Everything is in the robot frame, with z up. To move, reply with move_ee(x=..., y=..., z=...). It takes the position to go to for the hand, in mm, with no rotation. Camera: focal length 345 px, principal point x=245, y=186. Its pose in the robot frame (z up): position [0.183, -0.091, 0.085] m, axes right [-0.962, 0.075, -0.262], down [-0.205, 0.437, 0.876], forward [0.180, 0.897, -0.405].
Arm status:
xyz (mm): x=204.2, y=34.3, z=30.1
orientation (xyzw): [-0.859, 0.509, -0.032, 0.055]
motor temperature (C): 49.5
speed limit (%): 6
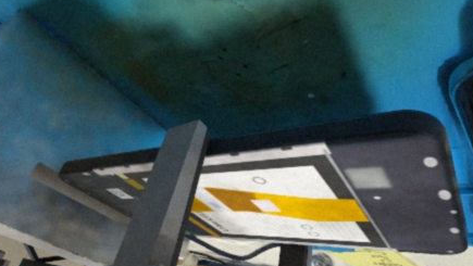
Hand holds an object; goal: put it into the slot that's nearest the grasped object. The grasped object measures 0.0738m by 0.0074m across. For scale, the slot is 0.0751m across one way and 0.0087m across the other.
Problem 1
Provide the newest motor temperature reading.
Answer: 49.5 C

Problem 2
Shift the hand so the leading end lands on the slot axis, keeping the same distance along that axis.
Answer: move_ee(x=206.1, y=30.9, z=32.4)
